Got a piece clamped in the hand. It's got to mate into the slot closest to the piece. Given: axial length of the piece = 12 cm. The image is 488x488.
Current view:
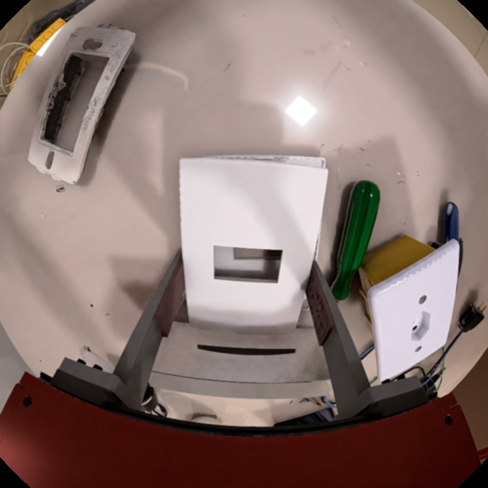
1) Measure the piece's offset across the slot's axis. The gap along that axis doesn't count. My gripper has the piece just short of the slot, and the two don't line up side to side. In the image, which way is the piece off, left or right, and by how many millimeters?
Left, 4.6 mm
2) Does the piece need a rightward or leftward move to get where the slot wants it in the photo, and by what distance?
Rightward, 4.6 mm
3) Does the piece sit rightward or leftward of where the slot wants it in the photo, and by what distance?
Leftward, 4.6 mm
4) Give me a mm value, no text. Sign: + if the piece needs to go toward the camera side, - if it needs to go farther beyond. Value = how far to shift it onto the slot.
2.1
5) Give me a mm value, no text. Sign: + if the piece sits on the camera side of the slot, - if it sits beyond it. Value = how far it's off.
-2.1
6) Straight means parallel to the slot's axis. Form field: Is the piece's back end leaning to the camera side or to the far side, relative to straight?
The back end leans 3° to the camera side.
